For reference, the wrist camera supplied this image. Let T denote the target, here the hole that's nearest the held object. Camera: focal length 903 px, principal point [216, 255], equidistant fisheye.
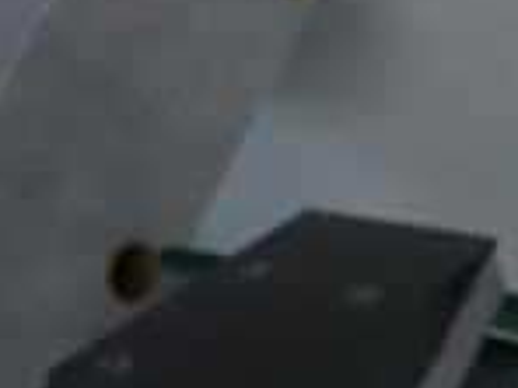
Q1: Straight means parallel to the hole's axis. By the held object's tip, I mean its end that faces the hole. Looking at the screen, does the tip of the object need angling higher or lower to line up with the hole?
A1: Higher
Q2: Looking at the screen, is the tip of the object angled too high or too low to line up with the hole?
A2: Too low
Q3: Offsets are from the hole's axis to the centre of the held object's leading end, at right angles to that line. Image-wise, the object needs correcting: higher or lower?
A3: Lower
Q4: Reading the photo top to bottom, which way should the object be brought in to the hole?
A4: Toward the bottom
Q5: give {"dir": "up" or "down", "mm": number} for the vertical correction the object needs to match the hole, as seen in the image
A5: {"dir": "down", "mm": 4}
